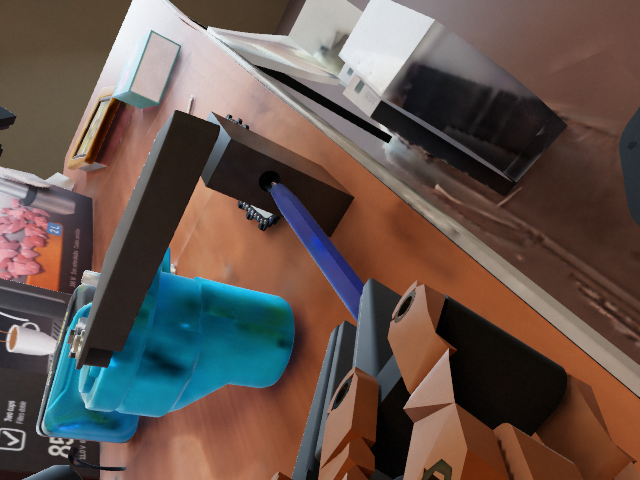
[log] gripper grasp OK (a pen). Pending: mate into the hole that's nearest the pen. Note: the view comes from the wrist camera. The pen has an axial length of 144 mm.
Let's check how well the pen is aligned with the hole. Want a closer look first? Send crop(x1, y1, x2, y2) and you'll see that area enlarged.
crop(230, 130, 330, 230)
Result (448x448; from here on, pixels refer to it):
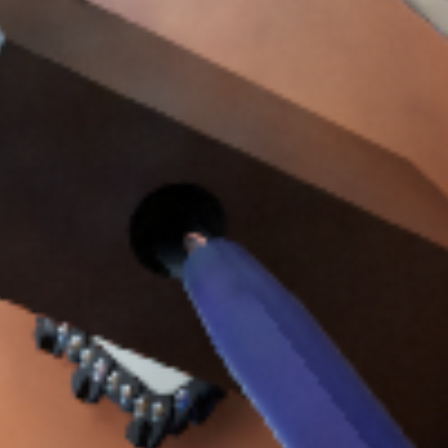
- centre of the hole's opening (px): (178, 230)
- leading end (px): (189, 238)
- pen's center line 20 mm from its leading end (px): (259, 323)
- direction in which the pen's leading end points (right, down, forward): [-0.40, -0.50, 0.77]
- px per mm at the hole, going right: 9.3
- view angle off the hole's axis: 27°
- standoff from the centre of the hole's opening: 3.5 mm
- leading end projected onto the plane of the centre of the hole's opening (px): (180, 225)
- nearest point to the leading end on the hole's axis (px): (187, 242)
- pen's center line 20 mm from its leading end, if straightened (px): (249, 315)

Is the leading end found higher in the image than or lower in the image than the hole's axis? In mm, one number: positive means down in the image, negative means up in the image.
-0.5

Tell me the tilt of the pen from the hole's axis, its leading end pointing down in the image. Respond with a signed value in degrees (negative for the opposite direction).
-3

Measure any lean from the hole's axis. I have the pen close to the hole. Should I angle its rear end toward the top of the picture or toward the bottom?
Top
